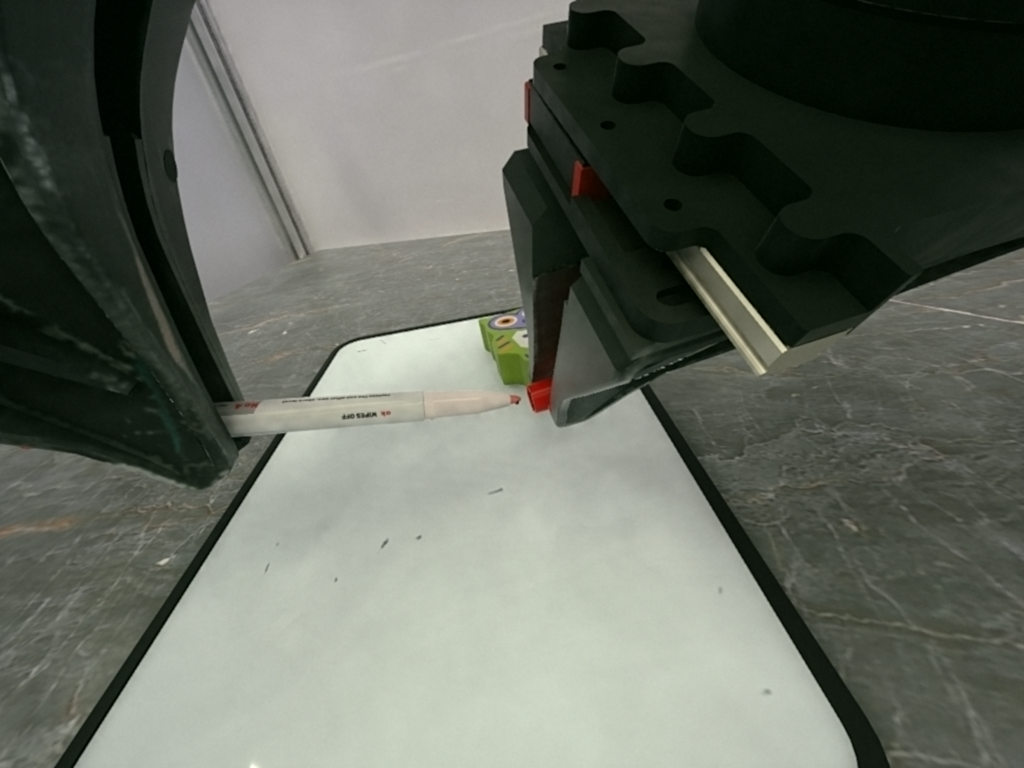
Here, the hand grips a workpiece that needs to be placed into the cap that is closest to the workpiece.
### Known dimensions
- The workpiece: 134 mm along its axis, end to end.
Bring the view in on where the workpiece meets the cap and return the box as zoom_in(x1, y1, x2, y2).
zoom_in(420, 320, 560, 460)
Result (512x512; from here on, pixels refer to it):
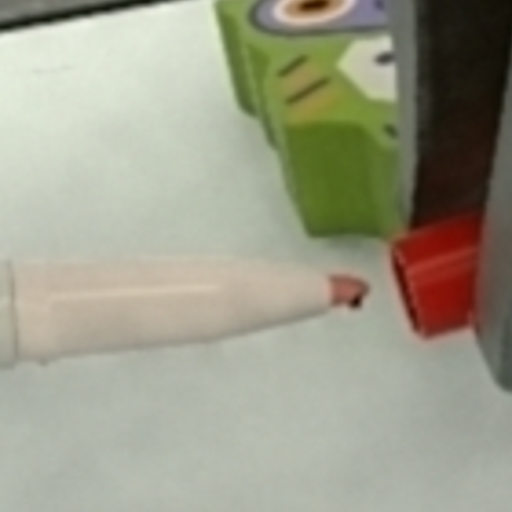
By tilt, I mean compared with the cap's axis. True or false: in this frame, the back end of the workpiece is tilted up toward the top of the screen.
True
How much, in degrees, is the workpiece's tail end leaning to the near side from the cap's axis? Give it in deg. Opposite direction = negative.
9.1
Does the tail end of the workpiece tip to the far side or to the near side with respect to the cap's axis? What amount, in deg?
9.1 degrees to the near side
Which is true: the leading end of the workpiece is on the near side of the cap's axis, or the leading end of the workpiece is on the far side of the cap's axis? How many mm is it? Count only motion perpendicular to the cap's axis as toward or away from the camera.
Hard to tell from this view: somewhere between 12.0 mm to the near side and 1.0 mm to the near side. A closer look or another angle would help.
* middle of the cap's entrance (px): (405, 291)
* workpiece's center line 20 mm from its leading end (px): (156, 304)
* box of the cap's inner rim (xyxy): [390, 248, 420, 334]
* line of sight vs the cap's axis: 81.8 degrees
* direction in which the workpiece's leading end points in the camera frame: [0.97, -0.06, 0.25]
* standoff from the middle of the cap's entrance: 3.8 mm
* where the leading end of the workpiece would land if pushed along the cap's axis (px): (408, 278)
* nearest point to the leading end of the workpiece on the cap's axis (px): (367, 302)
